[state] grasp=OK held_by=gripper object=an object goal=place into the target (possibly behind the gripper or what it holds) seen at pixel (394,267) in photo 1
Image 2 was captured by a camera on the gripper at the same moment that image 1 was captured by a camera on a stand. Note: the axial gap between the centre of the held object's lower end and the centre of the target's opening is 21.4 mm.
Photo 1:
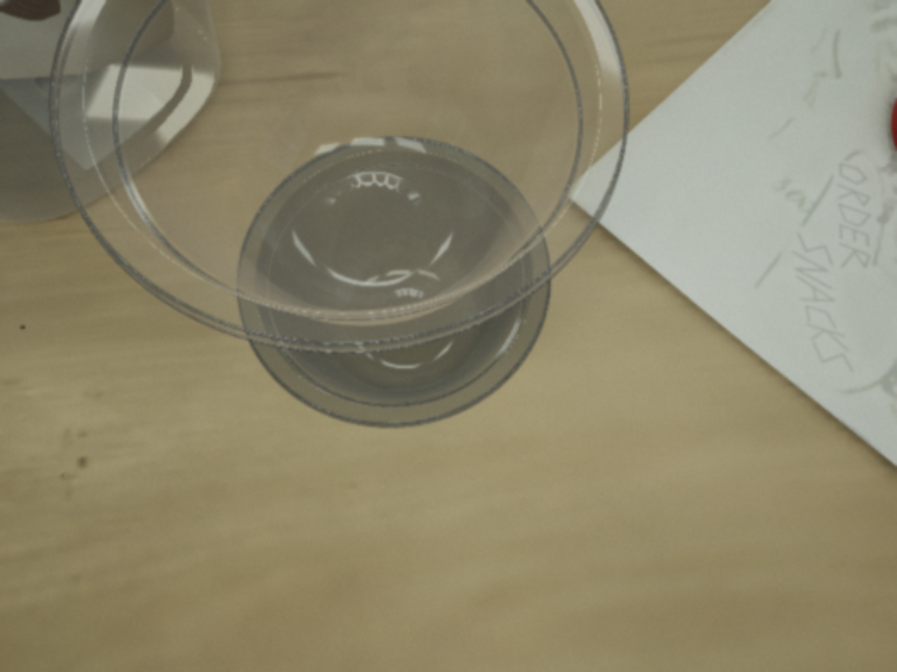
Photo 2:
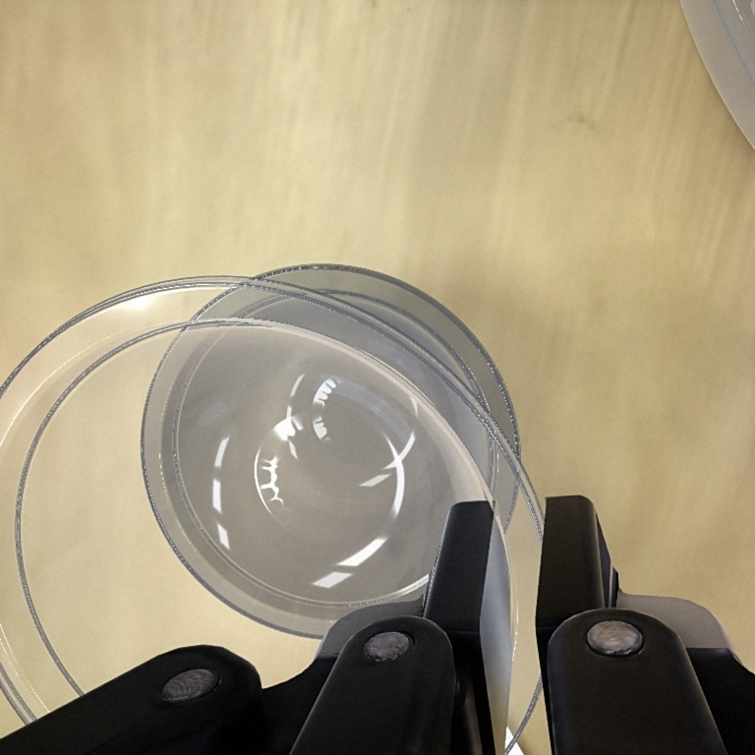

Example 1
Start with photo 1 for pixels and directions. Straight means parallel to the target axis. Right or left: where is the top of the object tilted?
right
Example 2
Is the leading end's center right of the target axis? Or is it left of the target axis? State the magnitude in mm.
2.7 mm left
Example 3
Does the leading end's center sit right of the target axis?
no
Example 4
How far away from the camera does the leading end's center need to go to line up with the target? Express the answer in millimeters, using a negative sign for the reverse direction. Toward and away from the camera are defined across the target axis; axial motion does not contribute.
-4.3
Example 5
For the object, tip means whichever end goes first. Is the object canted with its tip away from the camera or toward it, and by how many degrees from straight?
Tip away from the camera, 3°
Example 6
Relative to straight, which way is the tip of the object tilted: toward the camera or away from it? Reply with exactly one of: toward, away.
away
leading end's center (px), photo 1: (373, 222)
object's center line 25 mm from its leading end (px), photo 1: (366, 168)
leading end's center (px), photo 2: (322, 477)
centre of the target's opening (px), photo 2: (322, 461)
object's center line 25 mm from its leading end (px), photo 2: (288, 521)
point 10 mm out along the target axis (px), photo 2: (314, 472)
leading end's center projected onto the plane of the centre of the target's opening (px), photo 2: (340, 452)
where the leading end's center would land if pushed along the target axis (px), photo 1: (382, 256)
